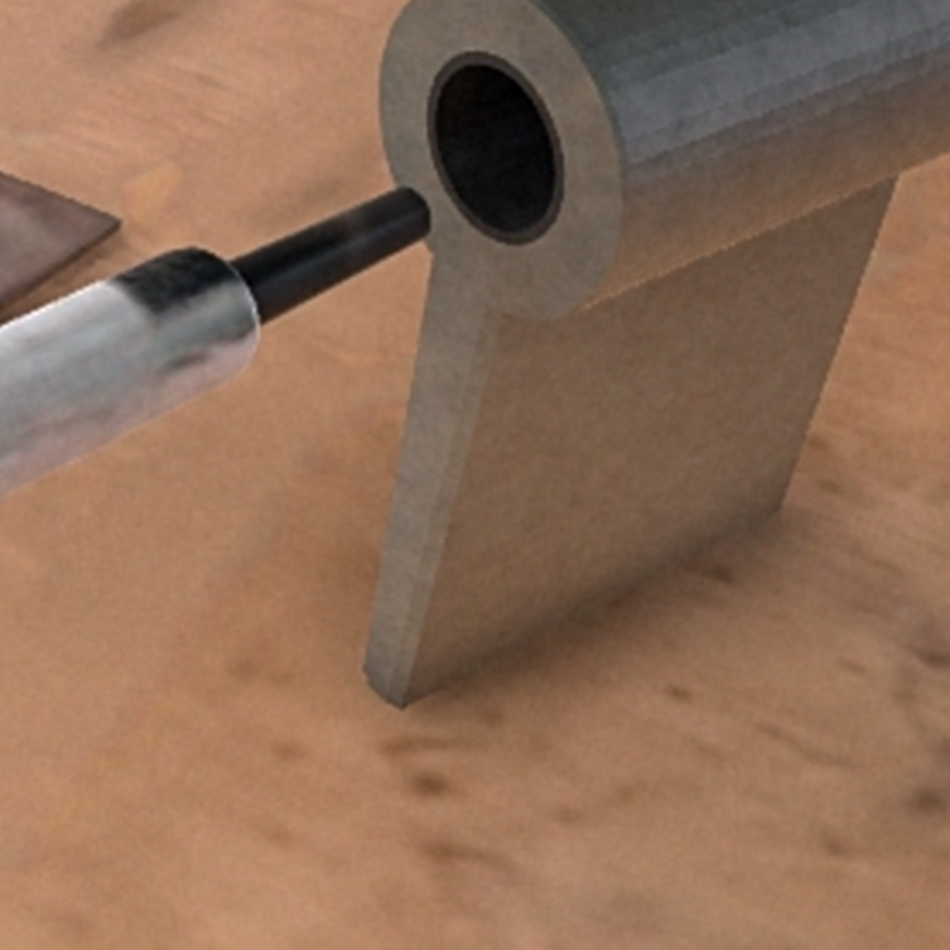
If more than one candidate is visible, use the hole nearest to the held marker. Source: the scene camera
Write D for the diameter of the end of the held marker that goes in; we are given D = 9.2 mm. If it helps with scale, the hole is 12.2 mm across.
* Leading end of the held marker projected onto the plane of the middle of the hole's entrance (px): (489, 183)
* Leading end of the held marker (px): (416, 210)
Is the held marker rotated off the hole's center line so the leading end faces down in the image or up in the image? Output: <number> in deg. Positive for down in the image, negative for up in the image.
-4
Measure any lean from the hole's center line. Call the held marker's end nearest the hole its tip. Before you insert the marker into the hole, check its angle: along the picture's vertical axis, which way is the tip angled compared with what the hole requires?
Up
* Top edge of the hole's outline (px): (462, 66)
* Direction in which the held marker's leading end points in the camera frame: [0.72, -0.30, 0.63]
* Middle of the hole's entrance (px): (493, 148)
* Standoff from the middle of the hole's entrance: 6.8 mm
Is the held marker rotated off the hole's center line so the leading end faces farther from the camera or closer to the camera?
Farther
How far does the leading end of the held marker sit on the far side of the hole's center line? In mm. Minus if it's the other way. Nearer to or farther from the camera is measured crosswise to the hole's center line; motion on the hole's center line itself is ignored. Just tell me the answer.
1.8
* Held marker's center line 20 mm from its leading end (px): (199, 315)
